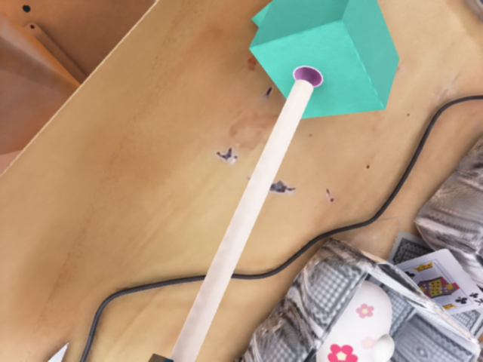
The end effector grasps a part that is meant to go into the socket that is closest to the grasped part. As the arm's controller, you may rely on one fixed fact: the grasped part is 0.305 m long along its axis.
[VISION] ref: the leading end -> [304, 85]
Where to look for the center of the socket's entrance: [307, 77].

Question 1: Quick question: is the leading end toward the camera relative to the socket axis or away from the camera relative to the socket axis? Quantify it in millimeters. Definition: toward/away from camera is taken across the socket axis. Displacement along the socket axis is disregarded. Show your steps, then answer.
Leading end at [304, 85], socket at [307, 77]
Gap along the axis ≈ 6.9 mm
Pushed straight in, it lands at [307, 76]
Its miss has a component of 0.7 px toward the camera
Scale that way ≈ 1.25 px/mm
Offset = 0.7 / 1.25 = 0.6 mm
So: Toward, 0.6 mm
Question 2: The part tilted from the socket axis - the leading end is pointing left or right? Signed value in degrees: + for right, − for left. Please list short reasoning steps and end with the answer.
Leading end at [304, 85]
50 mm back along its center line: [270, 166]
If it were straight, that would be at [272, 163]
The difference has a component of 1.4 px left
At about 2.02 px/mm, that's 1.4 / 2.02 = 0.7 mm
Its tail end leans asin(0.7 / 50) = 1° that way, so its leading end points right
So: 1
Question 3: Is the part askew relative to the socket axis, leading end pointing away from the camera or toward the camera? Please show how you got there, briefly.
If it were straight, the part would be seen about 51° from end-on
It's seen about 57° from end-on
Its tail end leans 57 - 51 = 6° away from the camera, so its leading end points toward the camera
So: Toward
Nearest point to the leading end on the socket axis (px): [304, 86]
